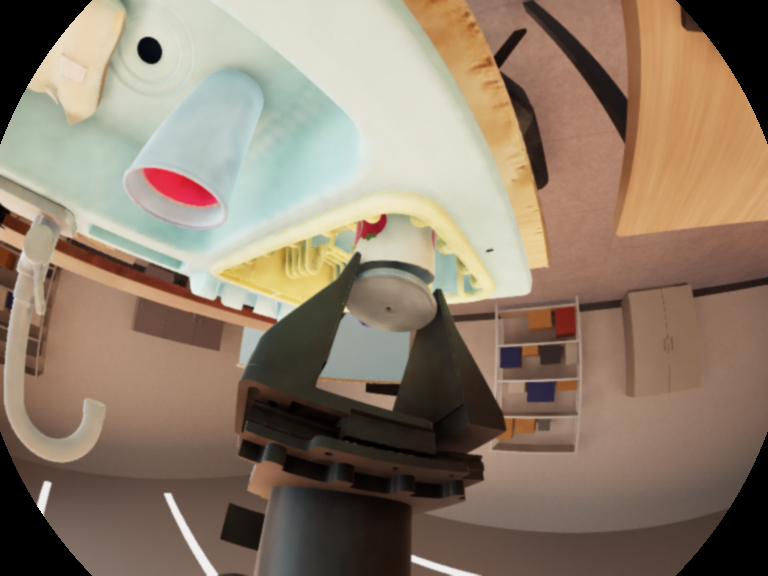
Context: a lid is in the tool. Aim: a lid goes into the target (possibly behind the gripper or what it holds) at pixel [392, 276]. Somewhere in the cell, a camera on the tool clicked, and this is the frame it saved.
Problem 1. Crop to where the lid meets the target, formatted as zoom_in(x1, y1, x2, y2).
zoom_in(280, 230, 450, 400)
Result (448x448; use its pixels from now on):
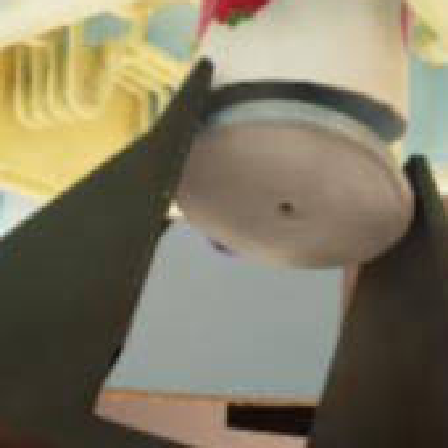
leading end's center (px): [293, 174]
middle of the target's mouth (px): [296, 121]
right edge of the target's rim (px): [400, 129]
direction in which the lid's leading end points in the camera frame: [0.17, -0.76, 0.62]
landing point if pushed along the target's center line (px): [298, 113]
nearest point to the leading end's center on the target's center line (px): [291, 181]
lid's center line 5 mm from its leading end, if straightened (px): [291, 200]
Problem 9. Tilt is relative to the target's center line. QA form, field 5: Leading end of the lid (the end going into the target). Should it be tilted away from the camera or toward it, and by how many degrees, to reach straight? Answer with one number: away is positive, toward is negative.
-21.6°
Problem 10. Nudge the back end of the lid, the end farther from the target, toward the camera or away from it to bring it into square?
Away from it
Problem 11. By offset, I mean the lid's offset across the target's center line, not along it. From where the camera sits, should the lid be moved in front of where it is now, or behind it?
behind
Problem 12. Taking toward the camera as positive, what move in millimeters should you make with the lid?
-4.9 mm
